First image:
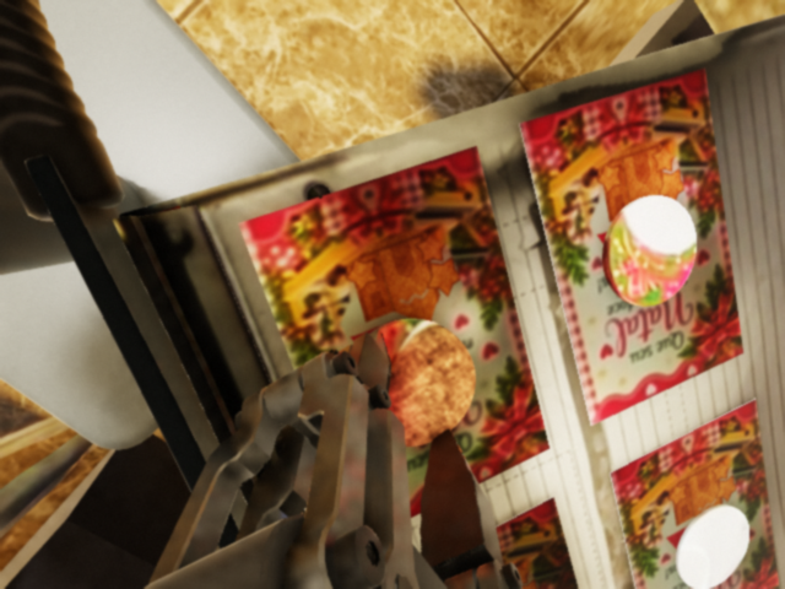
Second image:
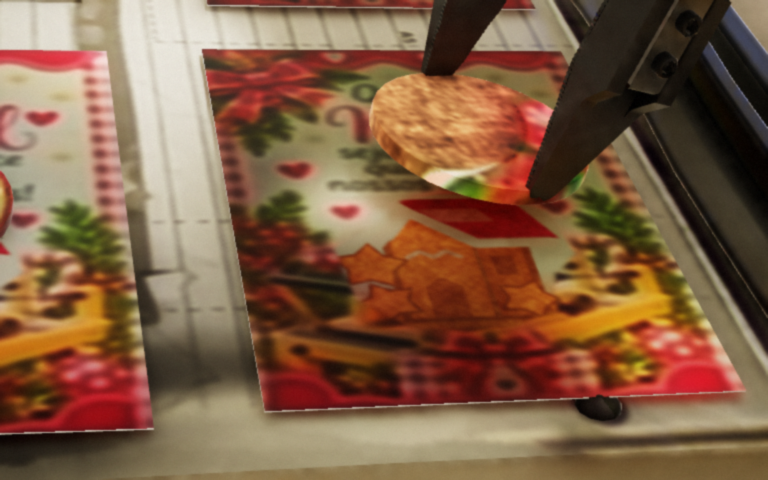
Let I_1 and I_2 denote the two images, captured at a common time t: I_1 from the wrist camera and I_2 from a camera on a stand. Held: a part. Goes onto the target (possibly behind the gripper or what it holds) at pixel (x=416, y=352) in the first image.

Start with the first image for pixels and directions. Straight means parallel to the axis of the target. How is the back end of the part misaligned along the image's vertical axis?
Tilted down
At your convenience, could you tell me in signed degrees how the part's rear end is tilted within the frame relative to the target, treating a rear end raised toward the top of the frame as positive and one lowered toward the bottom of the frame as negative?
-3°
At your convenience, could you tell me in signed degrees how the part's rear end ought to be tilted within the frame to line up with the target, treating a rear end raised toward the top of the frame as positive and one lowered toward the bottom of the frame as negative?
+3°
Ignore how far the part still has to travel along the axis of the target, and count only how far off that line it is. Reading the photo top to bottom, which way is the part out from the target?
Toward the bottom
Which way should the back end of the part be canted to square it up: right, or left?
It should be canted right.
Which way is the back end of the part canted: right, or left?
It's canted left.
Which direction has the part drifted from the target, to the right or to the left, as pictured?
It has drifted to the left.
